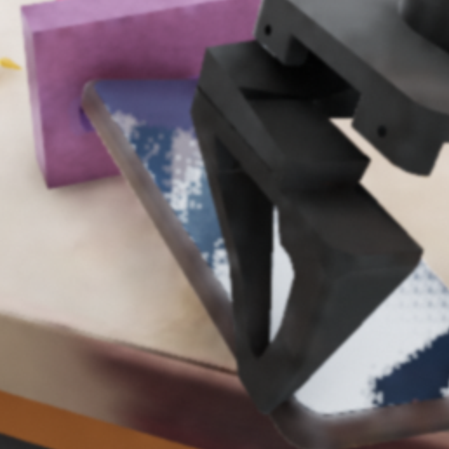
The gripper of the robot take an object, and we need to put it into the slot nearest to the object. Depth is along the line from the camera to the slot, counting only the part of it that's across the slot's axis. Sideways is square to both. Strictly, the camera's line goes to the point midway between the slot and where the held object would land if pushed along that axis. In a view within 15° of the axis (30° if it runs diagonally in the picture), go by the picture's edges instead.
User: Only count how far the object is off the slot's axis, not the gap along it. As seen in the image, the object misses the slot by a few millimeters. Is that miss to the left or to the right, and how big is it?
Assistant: To the left, 1.6 mm
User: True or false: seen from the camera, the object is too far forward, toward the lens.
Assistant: True
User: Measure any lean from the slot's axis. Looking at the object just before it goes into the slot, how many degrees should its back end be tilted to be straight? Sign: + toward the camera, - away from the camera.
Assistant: +3°
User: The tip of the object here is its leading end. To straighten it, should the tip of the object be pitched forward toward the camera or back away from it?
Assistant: The tip should be pitched back away from the camera.
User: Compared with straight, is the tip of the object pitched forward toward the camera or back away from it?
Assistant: The tip is pitched forward toward the camera.
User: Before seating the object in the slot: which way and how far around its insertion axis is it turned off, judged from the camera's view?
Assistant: clockwise 14°
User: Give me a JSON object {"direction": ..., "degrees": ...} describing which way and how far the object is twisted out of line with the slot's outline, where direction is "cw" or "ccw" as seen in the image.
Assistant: {"direction": "cw", "degrees": 14}
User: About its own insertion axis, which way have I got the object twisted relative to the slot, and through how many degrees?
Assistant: Clockwise, through 14 degrees.
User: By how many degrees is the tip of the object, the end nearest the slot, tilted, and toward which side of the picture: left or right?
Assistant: 3° to the left
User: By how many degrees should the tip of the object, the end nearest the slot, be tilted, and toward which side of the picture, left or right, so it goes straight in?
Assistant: 3° to the right
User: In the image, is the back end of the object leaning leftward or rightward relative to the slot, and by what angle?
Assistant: Rightward, 3°
